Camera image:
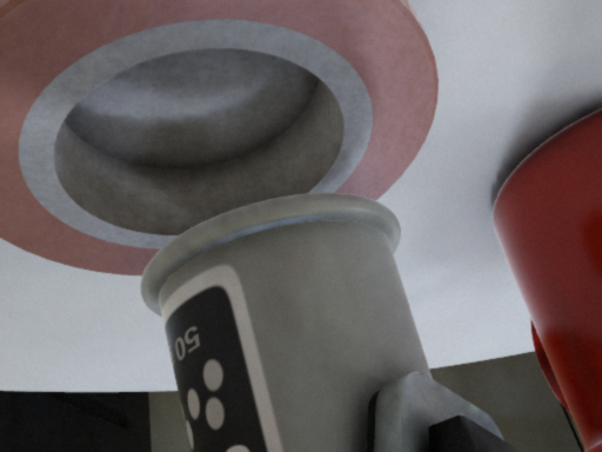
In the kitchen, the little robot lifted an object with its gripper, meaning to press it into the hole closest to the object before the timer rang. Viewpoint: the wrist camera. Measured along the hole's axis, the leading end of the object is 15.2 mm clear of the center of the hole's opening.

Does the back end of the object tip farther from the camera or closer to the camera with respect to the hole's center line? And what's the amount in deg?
farther, 6°
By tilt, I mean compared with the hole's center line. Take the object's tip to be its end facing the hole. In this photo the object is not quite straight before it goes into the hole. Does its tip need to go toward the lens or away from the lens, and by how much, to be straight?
Away from the lens, 6°
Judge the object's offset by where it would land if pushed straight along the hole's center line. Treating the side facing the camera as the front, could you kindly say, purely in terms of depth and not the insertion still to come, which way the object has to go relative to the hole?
Toward the front
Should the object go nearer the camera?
Yes
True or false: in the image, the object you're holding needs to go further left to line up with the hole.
True
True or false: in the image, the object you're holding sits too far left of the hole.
False
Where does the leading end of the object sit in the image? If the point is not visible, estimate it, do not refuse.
(270, 255)
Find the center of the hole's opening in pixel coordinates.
(205, 157)
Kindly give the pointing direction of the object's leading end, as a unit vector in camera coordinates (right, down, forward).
[-0.26, -0.87, 0.41]
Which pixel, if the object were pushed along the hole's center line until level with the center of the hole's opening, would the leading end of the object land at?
(255, 187)
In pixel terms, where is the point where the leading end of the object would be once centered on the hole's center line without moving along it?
(219, 230)
